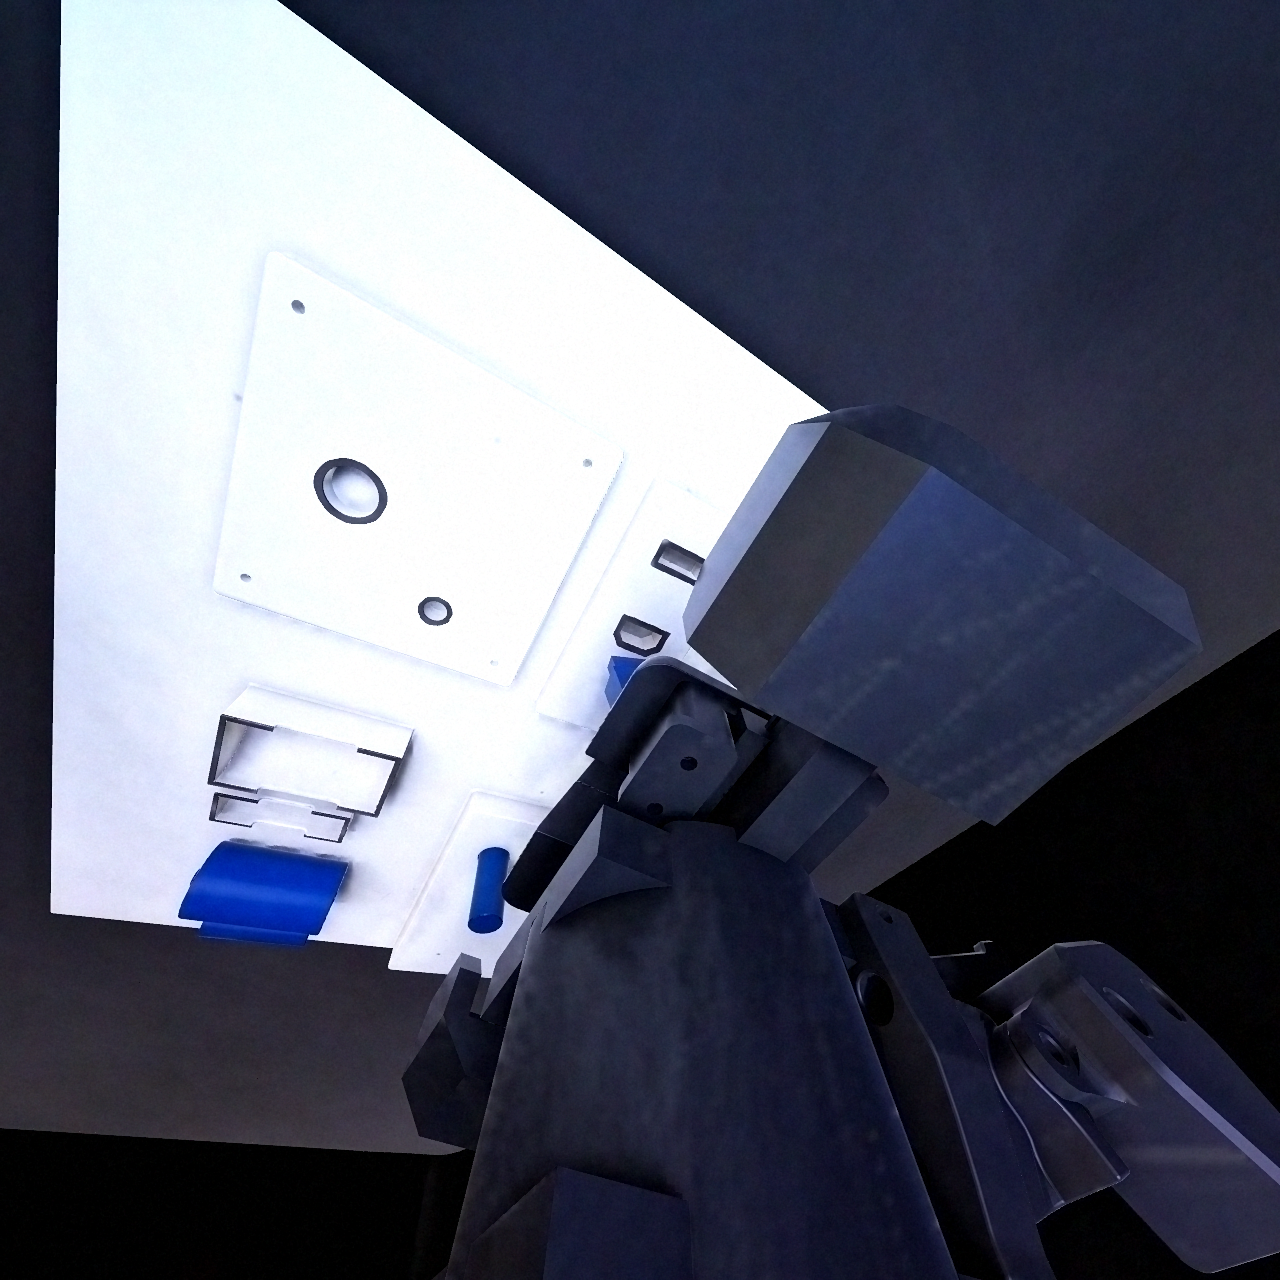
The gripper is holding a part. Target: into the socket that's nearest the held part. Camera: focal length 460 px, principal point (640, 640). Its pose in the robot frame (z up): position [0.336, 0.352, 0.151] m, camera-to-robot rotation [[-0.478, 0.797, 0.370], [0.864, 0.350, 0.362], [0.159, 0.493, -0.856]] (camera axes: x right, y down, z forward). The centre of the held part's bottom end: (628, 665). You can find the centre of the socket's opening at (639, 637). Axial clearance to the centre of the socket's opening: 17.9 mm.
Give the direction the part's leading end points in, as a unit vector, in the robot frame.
[0.00, -0.14, -0.99]
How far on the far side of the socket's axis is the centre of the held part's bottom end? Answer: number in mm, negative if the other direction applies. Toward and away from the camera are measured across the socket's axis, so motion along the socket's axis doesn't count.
0
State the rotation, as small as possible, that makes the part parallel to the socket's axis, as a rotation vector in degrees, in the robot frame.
[8, 0, 0]
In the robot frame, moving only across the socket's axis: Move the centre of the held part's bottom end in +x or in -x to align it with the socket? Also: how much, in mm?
6 mm -x
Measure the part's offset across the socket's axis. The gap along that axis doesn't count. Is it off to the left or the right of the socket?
left
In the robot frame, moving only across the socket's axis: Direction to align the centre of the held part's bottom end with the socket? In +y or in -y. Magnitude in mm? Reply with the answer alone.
6 mm +y
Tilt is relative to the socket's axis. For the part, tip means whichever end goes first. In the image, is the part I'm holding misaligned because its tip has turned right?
No
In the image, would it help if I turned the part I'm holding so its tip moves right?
Yes
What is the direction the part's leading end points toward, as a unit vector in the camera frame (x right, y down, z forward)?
[-0.27, -0.54, 0.80]
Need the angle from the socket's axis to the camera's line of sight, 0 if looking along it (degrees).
31
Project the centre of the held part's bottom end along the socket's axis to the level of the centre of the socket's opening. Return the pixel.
(622, 643)
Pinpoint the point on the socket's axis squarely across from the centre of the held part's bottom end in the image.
(646, 659)
